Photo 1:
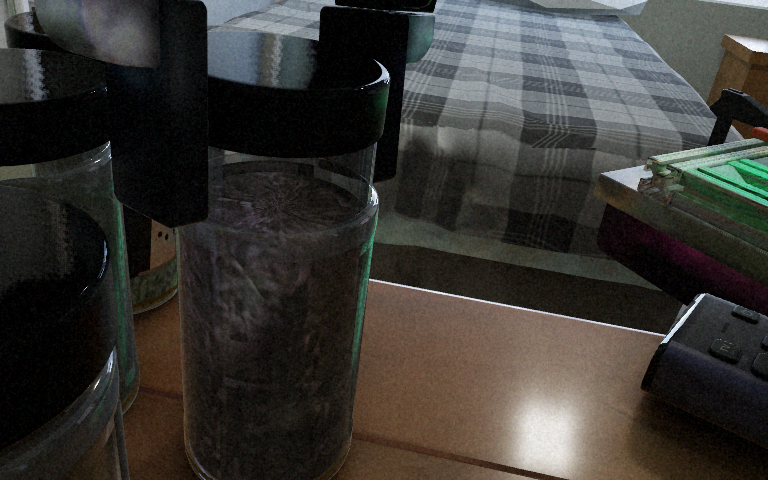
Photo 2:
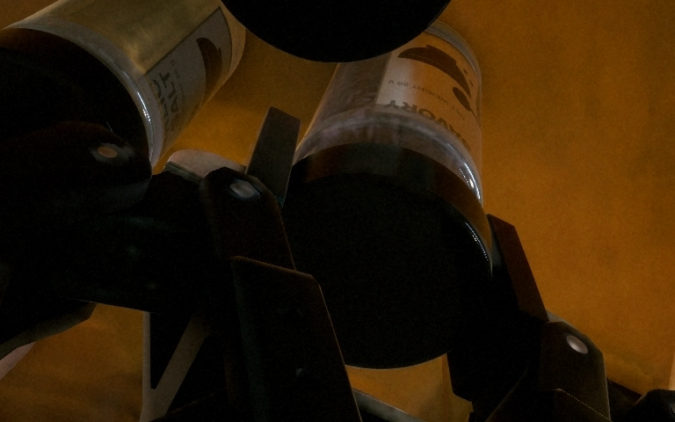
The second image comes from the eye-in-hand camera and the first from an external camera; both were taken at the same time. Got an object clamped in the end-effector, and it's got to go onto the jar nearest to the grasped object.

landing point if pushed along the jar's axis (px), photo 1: (271, 183)
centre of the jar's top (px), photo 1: (278, 186)
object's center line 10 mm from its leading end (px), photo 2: (366, 276)
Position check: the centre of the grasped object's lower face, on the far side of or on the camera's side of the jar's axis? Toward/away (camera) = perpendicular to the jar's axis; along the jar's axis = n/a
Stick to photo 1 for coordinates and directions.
far side
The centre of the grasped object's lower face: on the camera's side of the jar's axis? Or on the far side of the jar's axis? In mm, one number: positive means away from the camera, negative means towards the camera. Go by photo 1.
1.4
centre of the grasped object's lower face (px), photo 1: (273, 116)
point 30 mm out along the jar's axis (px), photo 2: (358, 299)
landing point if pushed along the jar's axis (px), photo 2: (382, 205)
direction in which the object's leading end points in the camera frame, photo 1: [-0.15, 0.87, 0.47]
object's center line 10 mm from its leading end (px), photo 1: (276, 67)
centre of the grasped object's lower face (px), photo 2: (373, 244)
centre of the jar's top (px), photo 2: (378, 212)
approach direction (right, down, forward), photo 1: [-0.11, 0.87, 0.48]
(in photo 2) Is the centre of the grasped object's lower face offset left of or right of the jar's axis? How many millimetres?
0.4 mm right
